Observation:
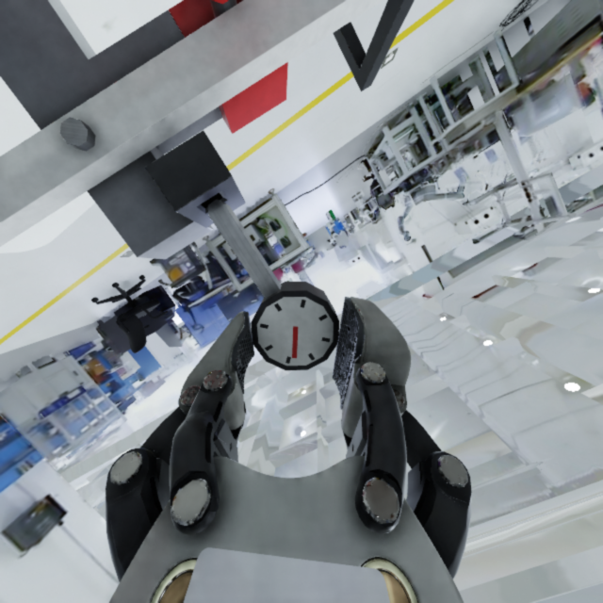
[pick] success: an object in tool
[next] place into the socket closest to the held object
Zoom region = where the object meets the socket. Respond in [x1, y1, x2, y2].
[160, 180, 270, 290]
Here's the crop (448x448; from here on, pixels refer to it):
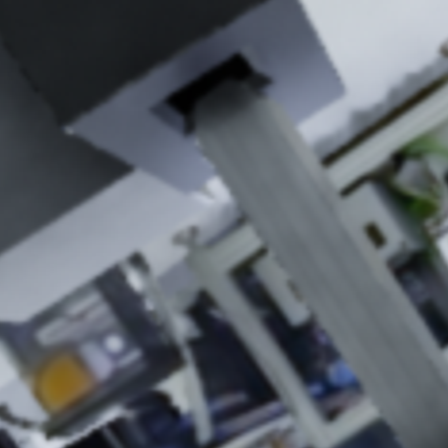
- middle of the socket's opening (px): (215, 93)
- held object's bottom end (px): (218, 91)
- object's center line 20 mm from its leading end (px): (322, 247)
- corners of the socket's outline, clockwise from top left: (152, 108), (246, 48), (271, 81), (187, 134)
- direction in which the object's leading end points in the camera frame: [-0.52, -0.81, -0.26]
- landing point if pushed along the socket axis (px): (211, 81)
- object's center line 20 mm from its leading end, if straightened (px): (320, 246)
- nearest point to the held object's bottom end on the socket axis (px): (221, 103)
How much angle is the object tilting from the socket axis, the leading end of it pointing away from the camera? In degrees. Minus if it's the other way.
-5
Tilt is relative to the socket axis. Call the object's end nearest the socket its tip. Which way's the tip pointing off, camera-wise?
Toward the camera.
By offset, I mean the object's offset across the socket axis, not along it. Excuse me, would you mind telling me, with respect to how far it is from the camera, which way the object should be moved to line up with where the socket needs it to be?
Farther from the camera
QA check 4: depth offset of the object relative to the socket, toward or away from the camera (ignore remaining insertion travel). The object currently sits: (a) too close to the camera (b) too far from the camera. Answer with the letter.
a
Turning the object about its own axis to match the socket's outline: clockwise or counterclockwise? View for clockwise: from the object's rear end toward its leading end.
clockwise
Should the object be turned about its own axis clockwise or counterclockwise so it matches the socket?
clockwise
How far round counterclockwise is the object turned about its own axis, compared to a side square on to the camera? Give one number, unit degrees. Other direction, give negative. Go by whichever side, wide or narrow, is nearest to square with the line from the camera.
14
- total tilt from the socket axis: 5 deg
